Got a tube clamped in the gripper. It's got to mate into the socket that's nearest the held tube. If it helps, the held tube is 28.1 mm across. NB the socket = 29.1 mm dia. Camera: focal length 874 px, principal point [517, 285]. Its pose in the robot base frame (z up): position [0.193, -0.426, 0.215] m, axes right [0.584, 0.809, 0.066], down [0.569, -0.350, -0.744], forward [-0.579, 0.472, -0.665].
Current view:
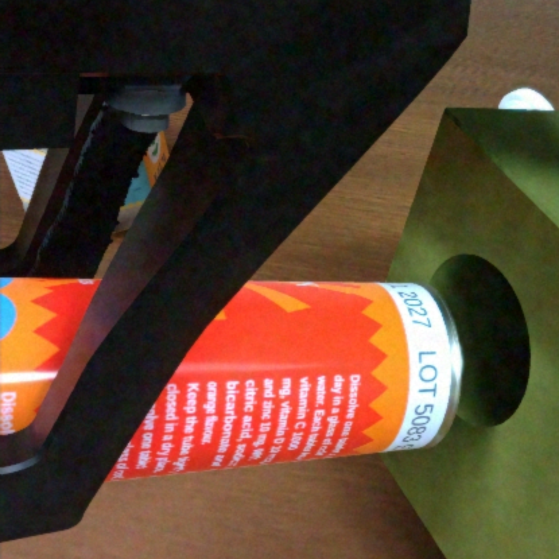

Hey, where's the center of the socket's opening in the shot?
[471, 340]

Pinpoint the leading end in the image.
[419, 364]

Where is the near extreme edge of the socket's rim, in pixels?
[527, 329]

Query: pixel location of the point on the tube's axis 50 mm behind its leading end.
[96, 380]

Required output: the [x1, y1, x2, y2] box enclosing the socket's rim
[421, 254, 530, 427]

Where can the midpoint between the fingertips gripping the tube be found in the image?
[41, 415]

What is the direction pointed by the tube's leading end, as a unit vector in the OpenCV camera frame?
[0.82, 0.01, 0.57]

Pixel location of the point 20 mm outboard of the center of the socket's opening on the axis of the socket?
[368, 361]

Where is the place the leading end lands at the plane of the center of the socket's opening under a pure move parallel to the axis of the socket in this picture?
[447, 359]

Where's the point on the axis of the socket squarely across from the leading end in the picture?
[444, 346]

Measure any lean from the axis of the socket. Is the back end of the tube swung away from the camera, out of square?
Yes

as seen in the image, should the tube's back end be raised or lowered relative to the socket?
it should be lowered.

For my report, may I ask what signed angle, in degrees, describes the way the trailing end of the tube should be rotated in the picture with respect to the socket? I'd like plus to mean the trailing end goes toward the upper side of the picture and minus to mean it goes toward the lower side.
-7.8°

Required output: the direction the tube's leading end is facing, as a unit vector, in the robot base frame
[0.15, 0.93, -0.33]

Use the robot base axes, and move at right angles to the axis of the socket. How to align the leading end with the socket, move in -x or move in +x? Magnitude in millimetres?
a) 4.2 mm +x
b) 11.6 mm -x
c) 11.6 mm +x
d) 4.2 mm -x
a

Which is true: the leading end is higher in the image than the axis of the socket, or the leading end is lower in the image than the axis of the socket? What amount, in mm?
Lower, 2.2 mm

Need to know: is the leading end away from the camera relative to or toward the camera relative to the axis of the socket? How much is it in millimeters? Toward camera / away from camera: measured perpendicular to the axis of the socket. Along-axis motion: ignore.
Away, 8.1 mm

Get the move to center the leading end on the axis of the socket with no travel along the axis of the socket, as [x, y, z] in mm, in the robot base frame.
[4.2, 2.2, 6.9]
